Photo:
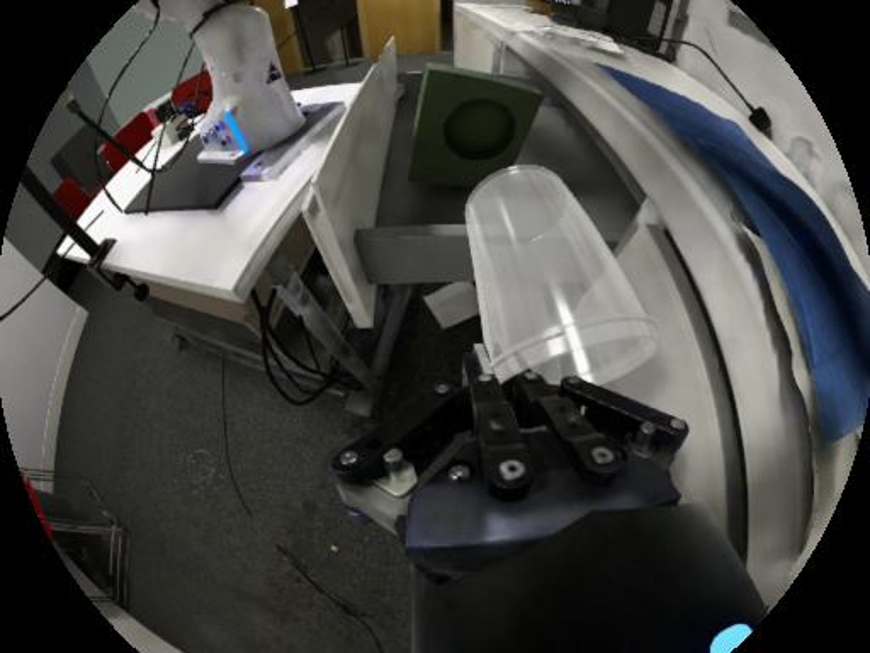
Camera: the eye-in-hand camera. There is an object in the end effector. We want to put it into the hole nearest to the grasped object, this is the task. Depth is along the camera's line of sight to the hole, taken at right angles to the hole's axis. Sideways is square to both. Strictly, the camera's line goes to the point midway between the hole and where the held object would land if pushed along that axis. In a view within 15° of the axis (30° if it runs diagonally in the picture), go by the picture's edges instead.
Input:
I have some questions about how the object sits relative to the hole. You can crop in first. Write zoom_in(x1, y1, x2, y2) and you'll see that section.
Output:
zoom_in(270, 20, 690, 440)
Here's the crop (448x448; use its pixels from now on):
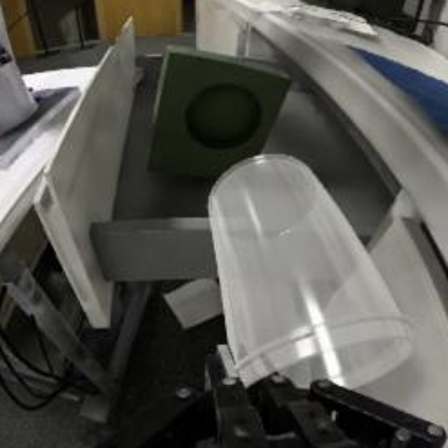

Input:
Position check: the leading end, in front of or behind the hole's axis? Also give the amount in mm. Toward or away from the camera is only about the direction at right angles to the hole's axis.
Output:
Hard to tell from this view: probably between 23 mm in front and 13 mm in front. I'd look again from closer, or from another side.
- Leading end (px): [263, 200]
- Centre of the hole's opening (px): [224, 117]
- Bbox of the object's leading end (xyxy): [208, 153, 316, 238]
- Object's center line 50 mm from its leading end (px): [286, 254]
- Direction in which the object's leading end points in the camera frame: [-0.11, -0.88, 0.46]
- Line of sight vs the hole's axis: 29°
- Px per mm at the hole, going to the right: 0.9

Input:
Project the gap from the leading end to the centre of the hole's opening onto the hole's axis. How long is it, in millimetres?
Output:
Hard to tell from this far: about 141 to 180 mm. A closer look would help.
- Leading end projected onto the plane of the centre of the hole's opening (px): [218, 105]
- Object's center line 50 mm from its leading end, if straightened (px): [285, 254]
